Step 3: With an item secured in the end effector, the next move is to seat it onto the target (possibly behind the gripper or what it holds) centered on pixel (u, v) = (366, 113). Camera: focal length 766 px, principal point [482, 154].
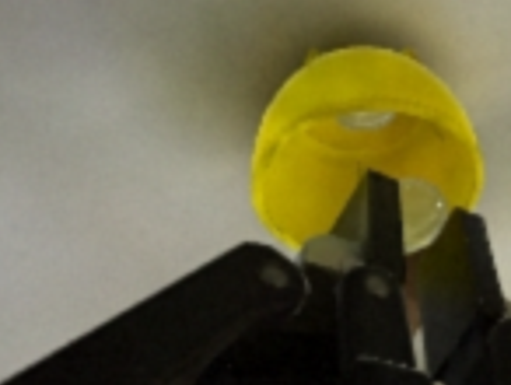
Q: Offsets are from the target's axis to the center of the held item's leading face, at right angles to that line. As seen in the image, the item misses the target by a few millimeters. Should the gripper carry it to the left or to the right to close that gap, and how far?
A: To the left, 6.1 mm

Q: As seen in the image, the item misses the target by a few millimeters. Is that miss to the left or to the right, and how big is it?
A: To the right, 6.1 mm

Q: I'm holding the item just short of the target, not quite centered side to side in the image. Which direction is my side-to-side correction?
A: Leftward.

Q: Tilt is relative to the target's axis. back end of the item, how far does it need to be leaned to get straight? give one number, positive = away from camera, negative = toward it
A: +15°

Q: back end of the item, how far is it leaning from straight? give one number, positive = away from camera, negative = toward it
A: -15°

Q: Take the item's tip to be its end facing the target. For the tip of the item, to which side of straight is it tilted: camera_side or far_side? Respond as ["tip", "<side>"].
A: ["tip", "far_side"]
